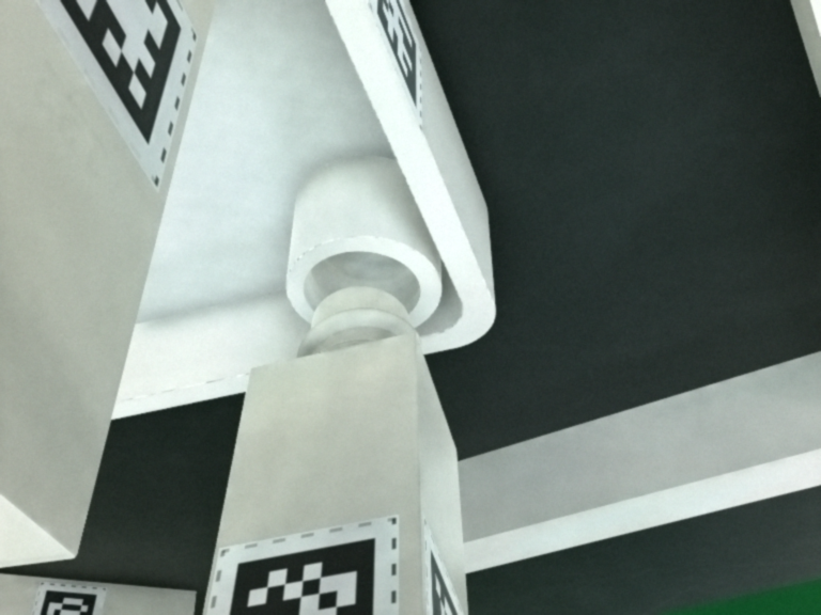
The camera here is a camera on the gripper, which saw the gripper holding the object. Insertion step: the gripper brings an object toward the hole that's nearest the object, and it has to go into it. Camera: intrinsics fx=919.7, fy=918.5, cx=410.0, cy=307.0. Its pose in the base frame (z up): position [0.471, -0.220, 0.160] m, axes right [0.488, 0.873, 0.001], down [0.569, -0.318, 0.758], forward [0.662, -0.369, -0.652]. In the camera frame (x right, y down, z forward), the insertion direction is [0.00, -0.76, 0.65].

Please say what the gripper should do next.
Swing the object's tail end 12° away from the viewer, pivoting on its leading end. Then guide it straight in.
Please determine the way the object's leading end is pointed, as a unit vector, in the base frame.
[0.18, -0.11, -0.98]
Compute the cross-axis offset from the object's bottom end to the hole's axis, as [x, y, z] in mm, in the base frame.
[0.0, -0.3, 0.0]
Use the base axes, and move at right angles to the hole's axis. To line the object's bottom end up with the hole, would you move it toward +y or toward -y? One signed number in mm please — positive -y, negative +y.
0
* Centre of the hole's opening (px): (361, 291)
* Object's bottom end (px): (361, 323)
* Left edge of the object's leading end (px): (312, 321)
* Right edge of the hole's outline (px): (419, 294)
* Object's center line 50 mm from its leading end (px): (352, 514)
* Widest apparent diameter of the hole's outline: 116 px
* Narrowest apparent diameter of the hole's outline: 76 px
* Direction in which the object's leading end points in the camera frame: [-0.01, -0.60, 0.80]
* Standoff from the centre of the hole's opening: 9 mm
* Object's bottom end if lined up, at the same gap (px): (360, 324)
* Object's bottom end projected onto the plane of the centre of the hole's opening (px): (363, 291)
